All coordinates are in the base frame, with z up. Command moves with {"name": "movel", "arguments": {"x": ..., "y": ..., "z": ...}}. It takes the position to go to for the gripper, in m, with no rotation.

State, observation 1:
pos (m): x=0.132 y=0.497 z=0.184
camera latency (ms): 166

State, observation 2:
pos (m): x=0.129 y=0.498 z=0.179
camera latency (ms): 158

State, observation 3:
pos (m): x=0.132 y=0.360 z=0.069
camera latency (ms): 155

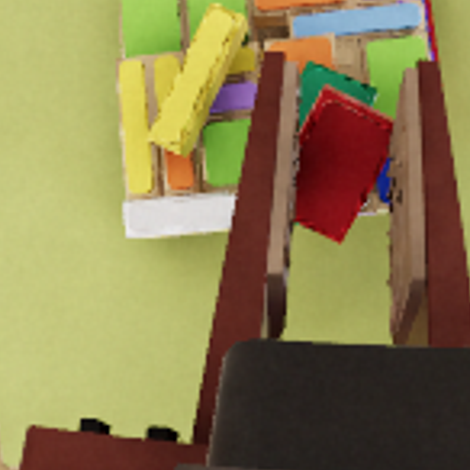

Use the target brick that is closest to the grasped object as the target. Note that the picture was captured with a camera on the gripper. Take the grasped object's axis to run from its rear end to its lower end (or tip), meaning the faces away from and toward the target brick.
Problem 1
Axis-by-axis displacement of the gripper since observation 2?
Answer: x=0.003 y=-0.138 z=-0.110
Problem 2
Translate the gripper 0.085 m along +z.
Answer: {"name": "movel", "arguments": {"x": 0.132, "y": 0.360, "z": 0.154}}
